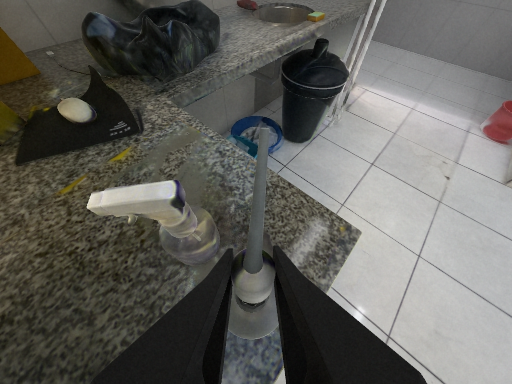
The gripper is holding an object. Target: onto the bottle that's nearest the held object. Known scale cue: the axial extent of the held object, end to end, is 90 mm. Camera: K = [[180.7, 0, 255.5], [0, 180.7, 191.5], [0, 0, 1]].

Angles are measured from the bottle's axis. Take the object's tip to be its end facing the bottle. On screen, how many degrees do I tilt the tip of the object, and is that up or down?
14°, up

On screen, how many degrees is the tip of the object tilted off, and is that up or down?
14°, down

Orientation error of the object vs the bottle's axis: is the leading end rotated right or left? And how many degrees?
Right, 1°

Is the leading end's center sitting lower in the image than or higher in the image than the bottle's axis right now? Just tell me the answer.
Higher

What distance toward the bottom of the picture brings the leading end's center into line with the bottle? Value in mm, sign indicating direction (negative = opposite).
5
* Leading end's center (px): [253, 280]
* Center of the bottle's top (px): [252, 290]
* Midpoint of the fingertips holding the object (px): [253, 254]
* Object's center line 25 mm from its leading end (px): [253, 262]
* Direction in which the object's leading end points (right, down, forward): [-0.01, 0.72, 0.69]

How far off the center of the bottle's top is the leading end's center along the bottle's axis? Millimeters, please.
Unclear when looking along the axis: roughly 0 to 13 mm. A look from the side would settle it.
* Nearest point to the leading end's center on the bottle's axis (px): [252, 289]
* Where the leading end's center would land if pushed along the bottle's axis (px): [252, 281]
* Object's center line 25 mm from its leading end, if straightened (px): [253, 274]
